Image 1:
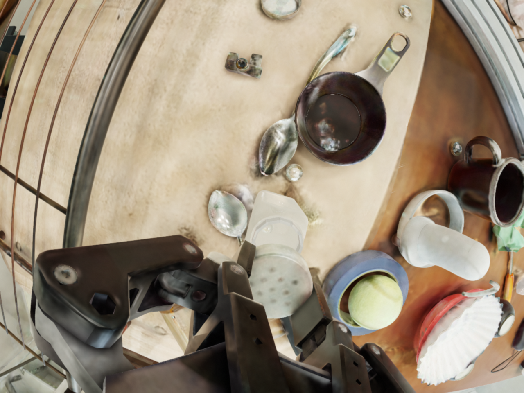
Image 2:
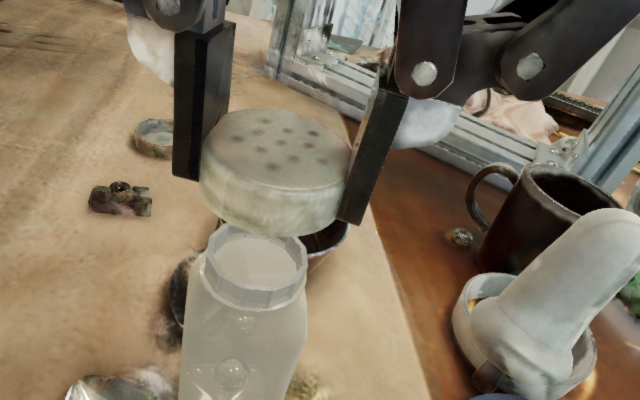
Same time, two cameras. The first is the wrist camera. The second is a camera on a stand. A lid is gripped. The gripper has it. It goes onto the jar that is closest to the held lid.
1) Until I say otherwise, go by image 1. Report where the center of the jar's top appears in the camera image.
(277,245)
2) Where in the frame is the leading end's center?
(273,275)
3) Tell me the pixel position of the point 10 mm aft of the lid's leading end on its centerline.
(273,283)
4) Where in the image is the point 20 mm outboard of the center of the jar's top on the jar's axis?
(279,256)
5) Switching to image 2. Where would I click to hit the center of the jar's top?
(258,251)
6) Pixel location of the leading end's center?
(272,190)
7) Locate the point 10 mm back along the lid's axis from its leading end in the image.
(278,161)
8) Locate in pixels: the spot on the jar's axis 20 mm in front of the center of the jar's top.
(269,206)
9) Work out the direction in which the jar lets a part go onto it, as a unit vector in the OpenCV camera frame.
[-0.25, 0.78, 0.57]
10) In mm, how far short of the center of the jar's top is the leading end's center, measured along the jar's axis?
31.9 mm
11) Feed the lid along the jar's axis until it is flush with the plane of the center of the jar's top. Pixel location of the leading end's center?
(254,267)
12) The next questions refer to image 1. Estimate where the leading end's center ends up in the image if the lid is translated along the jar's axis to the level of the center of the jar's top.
(271,254)
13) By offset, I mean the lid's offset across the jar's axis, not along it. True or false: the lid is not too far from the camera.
False
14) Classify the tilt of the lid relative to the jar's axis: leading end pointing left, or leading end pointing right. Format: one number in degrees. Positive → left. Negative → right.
-1
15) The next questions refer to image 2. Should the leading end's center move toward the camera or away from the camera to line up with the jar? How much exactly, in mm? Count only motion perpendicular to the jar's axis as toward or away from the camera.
Away, 7.9 mm
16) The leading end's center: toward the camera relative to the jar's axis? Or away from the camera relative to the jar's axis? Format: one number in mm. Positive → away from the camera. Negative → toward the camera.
-7.9
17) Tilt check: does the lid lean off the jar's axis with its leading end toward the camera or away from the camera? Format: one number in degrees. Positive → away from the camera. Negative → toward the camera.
1
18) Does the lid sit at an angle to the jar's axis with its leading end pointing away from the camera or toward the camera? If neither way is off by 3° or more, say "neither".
neither
